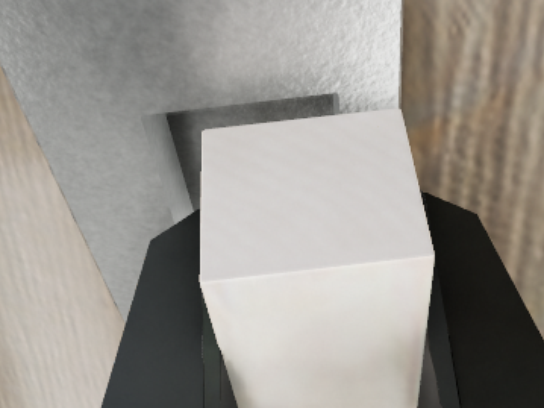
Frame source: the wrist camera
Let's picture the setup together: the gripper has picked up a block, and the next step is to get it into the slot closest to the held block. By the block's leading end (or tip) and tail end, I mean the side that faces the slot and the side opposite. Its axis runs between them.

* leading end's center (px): (313, 246)
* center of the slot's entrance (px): (263, 234)
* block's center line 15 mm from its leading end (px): (320, 315)
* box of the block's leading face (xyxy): [200, 106, 401, 344]
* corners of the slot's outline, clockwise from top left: (138, 111), (338, 92), (350, 320), (210, 334)
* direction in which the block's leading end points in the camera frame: [-0.10, -0.80, 0.60]
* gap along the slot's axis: 5.8 mm
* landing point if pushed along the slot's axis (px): (310, 222)
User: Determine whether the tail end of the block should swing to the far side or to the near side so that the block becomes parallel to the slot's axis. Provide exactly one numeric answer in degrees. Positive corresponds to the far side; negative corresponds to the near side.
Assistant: -0.4
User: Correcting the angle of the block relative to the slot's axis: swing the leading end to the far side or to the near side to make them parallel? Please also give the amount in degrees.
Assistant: 0.4° to the far side
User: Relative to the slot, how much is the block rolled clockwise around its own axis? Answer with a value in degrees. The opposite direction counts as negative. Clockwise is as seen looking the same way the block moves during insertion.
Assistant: 0.7
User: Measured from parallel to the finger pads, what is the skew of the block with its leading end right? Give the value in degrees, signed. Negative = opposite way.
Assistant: -0.8
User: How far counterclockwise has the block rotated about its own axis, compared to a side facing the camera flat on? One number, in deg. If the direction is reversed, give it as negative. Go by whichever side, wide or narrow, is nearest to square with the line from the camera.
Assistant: -0.5
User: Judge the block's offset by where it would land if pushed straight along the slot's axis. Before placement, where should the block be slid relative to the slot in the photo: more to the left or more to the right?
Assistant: It should be slid more to the left.
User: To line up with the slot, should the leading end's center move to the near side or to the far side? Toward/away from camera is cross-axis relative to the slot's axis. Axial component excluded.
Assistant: far side
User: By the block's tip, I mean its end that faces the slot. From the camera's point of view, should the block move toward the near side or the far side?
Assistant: Toward the far side.
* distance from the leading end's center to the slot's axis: 9.2 mm
